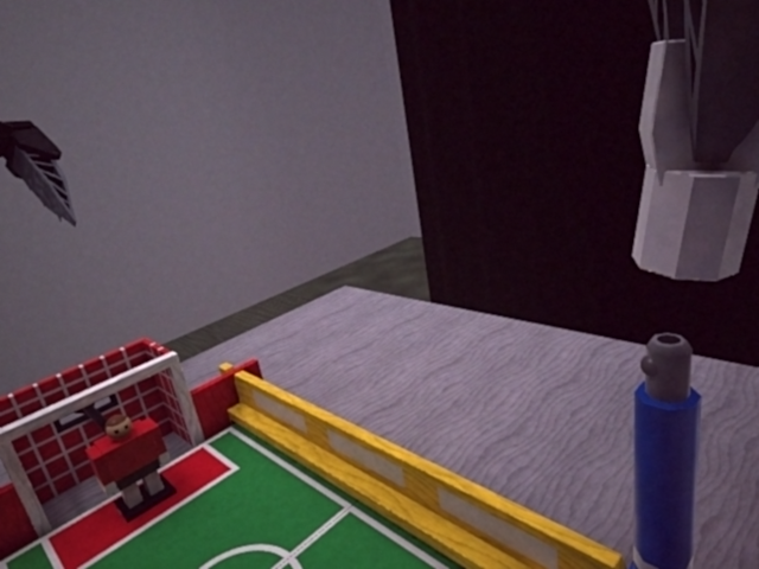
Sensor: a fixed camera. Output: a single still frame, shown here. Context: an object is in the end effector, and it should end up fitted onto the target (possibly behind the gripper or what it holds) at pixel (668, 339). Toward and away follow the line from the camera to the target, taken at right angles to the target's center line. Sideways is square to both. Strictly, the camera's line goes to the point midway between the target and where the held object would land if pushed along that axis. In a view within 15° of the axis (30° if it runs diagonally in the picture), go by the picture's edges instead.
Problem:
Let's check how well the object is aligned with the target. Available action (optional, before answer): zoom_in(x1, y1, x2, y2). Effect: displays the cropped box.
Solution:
zoom_in(419, 100, 759, 440)
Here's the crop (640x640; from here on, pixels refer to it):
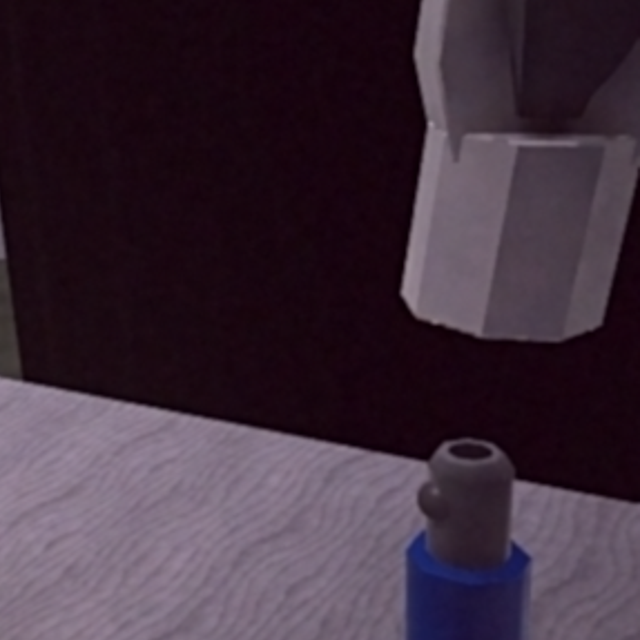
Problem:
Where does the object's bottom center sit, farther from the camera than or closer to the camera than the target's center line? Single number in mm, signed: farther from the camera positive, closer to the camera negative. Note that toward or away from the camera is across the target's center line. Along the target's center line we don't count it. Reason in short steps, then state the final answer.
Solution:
Bottom at [495, 311], target at [470, 451]
Gap along the axis ≈ 19.1 mm
Pushed straight on, it lands at [489, 482]
Its miss has a component of 30.2 px closer to the camera
Scale that way ≈ 4.27 px/mm
Offset = 30.2 / 4.27 = 7.1 mm
=> -7.1
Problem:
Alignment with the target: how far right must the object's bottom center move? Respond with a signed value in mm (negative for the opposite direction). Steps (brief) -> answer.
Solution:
Bottom at [495, 311], target at [470, 451]
Gap along the axis ≈ 19.1 mm
Pushed straight on, it lands at [489, 482]
Its miss has a component of 20.3 px right
Scale that way ≈ 10.62 px/mm
Offset = 20.3 / 10.62 = 1.9 mm
=> -1.9
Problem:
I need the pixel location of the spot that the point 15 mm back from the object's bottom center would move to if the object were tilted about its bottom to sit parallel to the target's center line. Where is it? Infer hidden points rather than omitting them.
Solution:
[501, 159]
